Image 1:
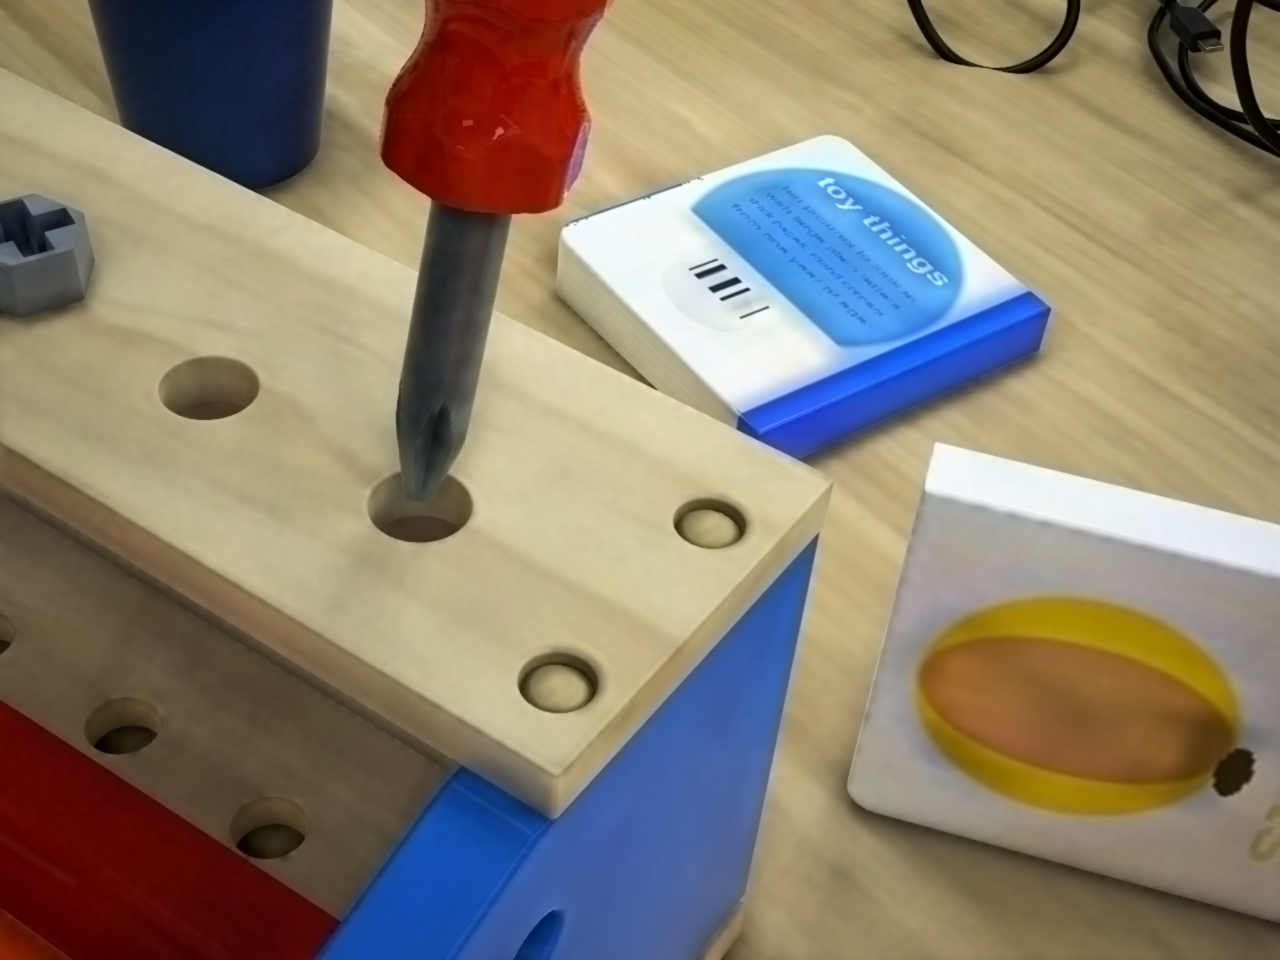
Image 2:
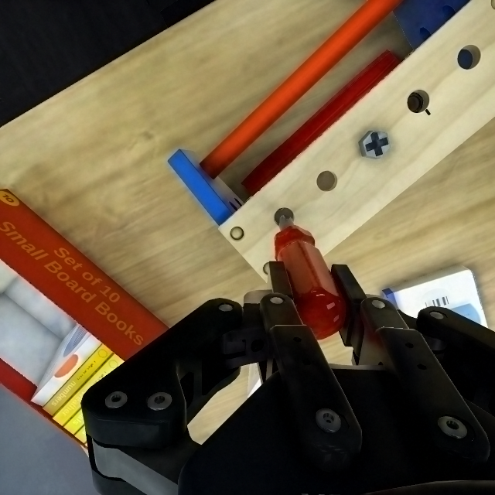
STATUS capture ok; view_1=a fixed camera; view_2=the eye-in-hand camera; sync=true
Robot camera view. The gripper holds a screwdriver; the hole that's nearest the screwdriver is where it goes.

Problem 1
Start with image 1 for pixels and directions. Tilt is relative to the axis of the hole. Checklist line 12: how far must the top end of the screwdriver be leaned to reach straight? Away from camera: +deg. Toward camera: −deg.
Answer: -4.7°
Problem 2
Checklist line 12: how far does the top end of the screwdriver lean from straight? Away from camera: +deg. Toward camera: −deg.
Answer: 4.7°
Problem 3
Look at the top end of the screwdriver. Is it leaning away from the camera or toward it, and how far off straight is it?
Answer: Away from the camera, 4.7 degrees
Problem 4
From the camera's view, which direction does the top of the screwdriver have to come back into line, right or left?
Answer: Left
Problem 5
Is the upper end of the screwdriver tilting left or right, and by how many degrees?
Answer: Right, 8.4 degrees
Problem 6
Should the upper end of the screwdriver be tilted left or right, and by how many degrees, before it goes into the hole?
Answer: Left, 8.4 degrees
